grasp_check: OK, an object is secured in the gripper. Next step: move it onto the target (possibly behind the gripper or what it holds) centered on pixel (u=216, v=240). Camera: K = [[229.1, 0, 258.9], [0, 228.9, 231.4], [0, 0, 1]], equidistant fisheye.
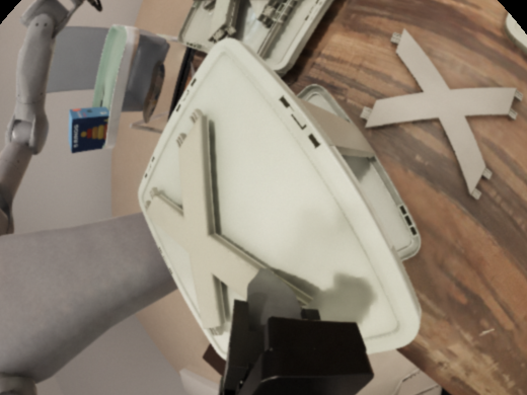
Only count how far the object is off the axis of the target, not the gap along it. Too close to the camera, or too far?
Too far.
